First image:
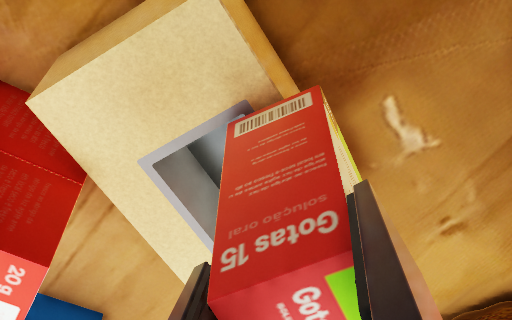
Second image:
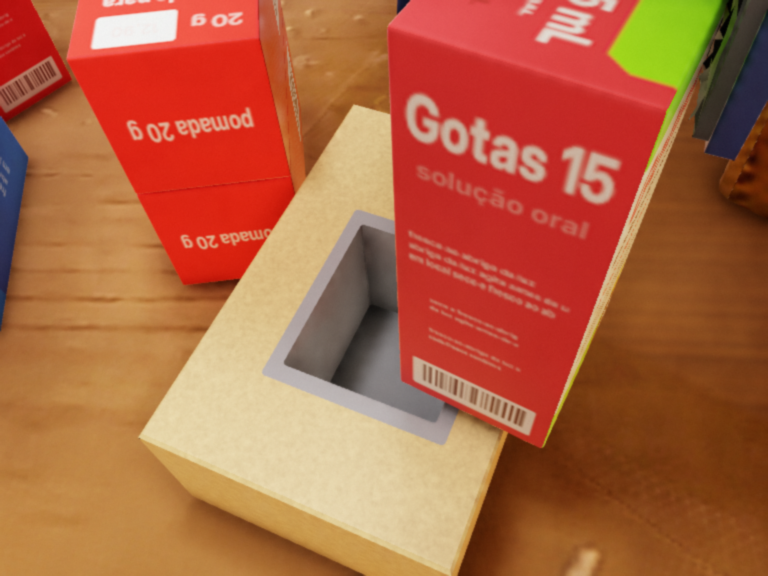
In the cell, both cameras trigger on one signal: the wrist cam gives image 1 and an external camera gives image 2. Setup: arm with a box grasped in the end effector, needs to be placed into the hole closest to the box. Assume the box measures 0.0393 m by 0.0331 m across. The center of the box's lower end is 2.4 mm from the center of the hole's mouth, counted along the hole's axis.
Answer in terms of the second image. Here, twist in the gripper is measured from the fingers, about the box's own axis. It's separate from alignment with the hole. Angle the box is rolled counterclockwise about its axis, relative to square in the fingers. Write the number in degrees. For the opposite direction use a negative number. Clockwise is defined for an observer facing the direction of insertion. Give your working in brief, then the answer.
Across its leading end, its midline runs from x=440, y=315 to x=576, y=375
Square in the fingers, that would run from x=437, y=321 to x=578, y=368
So it's rolled about 6° clockwise
Answer: -6

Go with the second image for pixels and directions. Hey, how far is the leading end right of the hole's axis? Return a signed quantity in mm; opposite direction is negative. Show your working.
Leading end at x=506, y=344, hole at x=395, y=314
Gap along the axis ≈ 2.4 mm
Pushed straight in, it lands at x=504, y=349
Its miss has a component of 112.0 px right
Scale that way ≈ 4.33 px/mm
Offset = 112.0 / 4.33 = 25.9 mm
Answer: 25.9

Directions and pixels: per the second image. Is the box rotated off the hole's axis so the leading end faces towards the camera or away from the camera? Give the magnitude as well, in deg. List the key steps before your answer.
Leading end at x=506, y=344
50 mm back along its center line: x=537, y=189
If it were straight, that would be at x=538, y=199
The difference has a component of 10.5 px away from the camera
At about 4.61 px/mm, that's 10.5 / 4.61 = 2.3 mm
Its rear end leans asin(2.3 / 50) = 3° that way, so its leading end points towards the camera
Answer: towards, 3 deg

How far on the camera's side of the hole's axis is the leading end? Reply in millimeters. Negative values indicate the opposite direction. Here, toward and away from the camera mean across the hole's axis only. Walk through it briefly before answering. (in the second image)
The second image: leading end at x=506, y=344, hole at x=395, y=314
The first image: leading end at x=296, y=152, hole at x=230, y=185
Let g be the gap along the axis, d the offset away from the second image's camera, and s the offset to the right in the second image
s ≈ 25.9 mm
In the second image it looks -8.0 mm out along the axis: 0.51 g + 0.85 d - 0.13 s = -8.0
In the first image it looks -11.7 mm out along the axis: 0.53 g - 0.54 d - 0.65 s = -11.7
Solving: g = 2.6 mm, d = -7.0 mm
Answer: 7.0

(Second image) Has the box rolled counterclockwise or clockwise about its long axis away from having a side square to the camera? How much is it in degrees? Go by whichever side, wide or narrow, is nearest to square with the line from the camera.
clockwise, 14 deg

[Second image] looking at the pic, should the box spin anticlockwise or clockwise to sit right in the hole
anticlockwise

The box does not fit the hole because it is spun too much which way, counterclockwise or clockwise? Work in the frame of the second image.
clockwise

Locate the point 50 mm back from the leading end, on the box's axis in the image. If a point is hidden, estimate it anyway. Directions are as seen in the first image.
x=305, y=238

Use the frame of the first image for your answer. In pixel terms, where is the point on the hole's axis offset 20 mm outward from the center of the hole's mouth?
x=230, y=218

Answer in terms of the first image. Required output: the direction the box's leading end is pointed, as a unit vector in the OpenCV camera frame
[0.01, -0.47, 0.88]

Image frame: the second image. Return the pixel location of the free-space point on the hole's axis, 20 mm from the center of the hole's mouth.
x=392, y=266

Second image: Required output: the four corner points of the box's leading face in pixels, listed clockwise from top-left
x=476, y=256, x=606, y=309, x=541, y=450, x=399, y=381

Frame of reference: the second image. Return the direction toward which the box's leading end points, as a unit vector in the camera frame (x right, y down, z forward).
[0.04, 0.58, 0.81]

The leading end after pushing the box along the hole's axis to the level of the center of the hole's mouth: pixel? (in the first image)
x=295, y=148

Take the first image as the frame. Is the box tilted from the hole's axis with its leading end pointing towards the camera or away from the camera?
away

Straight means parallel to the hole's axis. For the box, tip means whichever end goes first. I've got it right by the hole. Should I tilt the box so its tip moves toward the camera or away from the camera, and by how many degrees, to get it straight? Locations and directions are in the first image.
Tip toward the camera, 2°
